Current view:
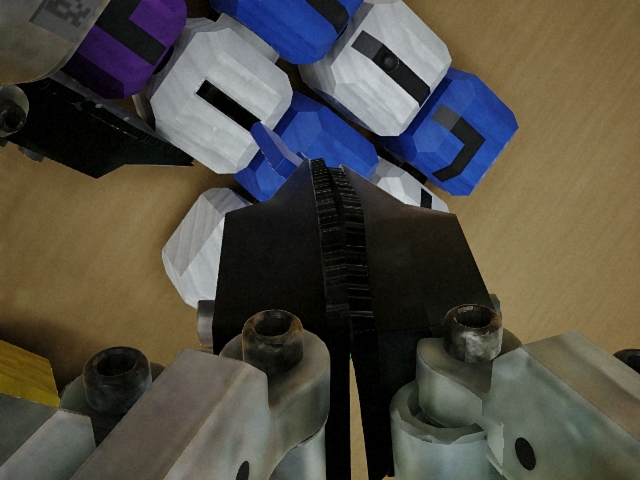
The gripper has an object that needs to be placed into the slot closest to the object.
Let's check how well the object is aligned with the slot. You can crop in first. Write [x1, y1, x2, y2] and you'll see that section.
[180, 20, 360, 200]
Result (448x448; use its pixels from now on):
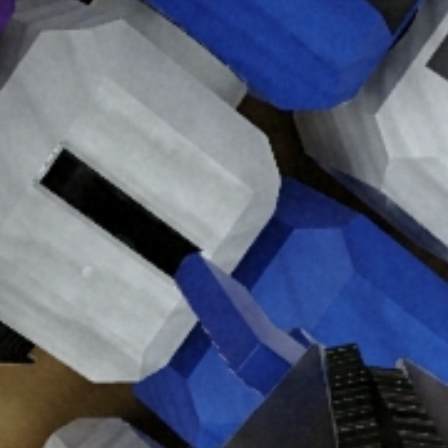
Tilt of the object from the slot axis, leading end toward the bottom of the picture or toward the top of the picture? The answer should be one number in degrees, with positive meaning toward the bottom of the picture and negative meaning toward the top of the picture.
-4
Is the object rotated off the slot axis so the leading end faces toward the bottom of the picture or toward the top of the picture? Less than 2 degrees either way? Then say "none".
Up
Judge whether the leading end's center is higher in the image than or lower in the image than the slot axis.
Lower
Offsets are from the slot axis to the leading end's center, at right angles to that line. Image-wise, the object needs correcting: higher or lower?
Higher
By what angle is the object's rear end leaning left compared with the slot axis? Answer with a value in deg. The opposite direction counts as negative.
+8
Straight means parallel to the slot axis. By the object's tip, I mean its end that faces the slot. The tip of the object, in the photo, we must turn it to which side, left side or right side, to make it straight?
left
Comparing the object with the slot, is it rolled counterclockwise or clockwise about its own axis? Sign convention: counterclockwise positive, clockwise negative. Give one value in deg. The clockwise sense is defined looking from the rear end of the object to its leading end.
0
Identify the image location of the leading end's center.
(250, 309)
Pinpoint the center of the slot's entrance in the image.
(124, 218)
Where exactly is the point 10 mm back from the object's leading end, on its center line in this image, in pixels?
(284, 354)
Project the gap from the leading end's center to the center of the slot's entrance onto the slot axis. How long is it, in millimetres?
27.7 mm
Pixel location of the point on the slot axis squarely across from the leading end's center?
(239, 296)
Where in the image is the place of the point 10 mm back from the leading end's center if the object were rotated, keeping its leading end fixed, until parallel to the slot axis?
(301, 343)
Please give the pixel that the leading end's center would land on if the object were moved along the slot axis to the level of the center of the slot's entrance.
(135, 229)
